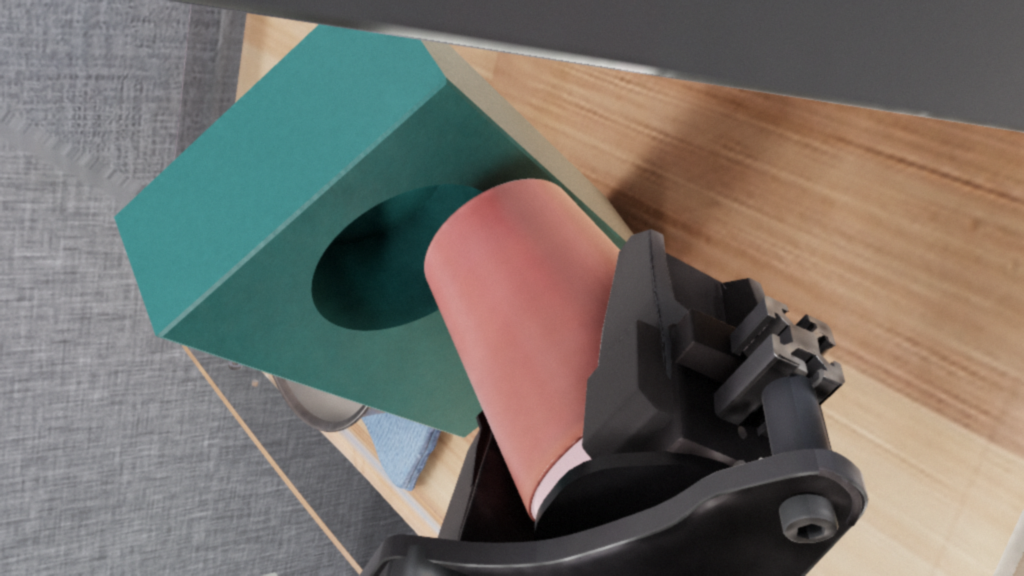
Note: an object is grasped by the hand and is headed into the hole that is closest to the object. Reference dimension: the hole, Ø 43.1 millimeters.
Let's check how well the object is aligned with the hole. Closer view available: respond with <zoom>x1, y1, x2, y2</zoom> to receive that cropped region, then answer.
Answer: <zoom>180, 0, 730, 550</zoom>
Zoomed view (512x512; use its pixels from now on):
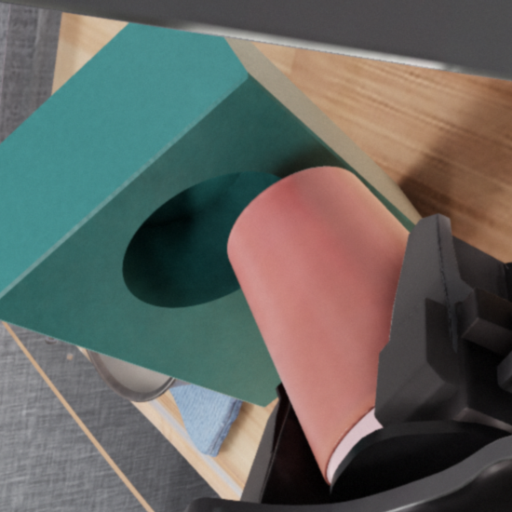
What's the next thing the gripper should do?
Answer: Shift the object 17.5 mm left and 4.9 mm away from the camera. Then guide it straight in.
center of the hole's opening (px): (215,243)
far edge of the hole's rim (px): (244,286)
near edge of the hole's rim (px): (179,192)
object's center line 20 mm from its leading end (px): (340,291)
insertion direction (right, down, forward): [-0.45, -0.73, 0.52]
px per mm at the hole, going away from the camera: 2.6
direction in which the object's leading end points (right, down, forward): [-0.46, -0.71, 0.53]
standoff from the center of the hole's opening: 9.6 mm
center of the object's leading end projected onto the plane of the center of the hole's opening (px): (276,192)
